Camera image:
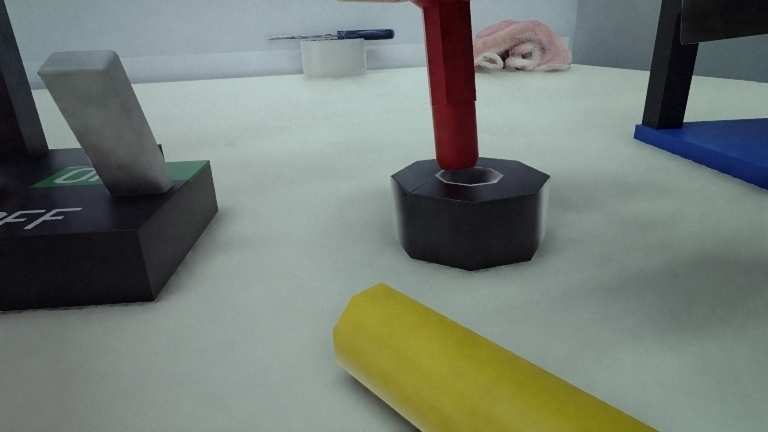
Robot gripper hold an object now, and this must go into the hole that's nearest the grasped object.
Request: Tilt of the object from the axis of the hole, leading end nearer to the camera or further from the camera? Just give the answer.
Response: nearer
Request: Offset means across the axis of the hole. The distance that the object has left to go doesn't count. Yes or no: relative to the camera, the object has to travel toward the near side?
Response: Yes
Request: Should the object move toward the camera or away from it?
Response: toward
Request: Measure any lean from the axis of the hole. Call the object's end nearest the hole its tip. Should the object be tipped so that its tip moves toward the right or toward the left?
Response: Its tip should move toward the left.
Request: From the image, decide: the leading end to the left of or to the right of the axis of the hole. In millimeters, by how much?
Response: left, 3 mm
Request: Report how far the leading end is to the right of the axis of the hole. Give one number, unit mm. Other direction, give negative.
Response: -3
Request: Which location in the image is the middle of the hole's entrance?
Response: [468, 175]
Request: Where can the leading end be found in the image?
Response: [458, 167]
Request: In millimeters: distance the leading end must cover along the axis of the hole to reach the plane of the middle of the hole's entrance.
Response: 2 mm
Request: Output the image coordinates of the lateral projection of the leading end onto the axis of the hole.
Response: [468, 170]
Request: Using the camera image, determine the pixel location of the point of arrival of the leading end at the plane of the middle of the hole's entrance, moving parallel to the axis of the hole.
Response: [458, 171]
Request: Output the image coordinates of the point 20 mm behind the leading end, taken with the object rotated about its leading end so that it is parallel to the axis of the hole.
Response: [459, 100]
